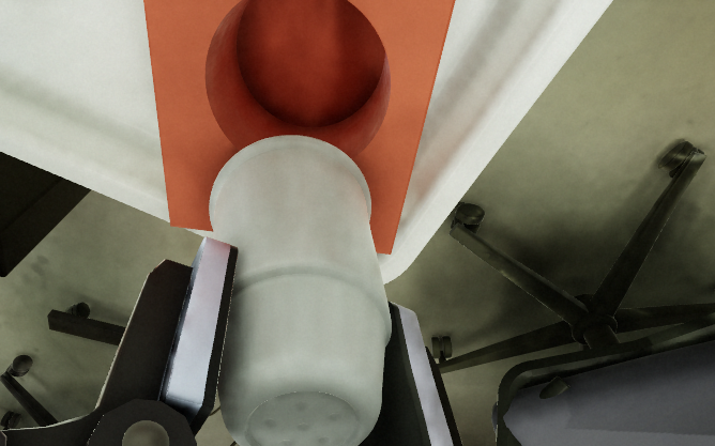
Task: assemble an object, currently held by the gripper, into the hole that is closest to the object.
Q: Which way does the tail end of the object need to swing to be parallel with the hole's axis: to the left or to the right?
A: left
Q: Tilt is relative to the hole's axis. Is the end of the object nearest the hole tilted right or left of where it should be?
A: left
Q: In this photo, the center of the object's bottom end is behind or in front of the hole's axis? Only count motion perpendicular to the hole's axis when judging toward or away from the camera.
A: behind
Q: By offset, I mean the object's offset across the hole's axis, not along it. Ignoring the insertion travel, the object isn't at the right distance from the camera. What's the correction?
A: Bring it closer to the camera.
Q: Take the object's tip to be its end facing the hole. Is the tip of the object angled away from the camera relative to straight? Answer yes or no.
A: yes
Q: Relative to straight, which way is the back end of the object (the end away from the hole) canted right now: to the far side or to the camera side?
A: Camera side
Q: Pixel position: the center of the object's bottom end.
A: (291,210)
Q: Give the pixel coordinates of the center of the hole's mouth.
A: (296,90)
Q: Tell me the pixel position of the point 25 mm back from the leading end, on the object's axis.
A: (293,260)
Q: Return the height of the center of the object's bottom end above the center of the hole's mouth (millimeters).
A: 5.2
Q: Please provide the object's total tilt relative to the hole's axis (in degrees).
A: 9.1
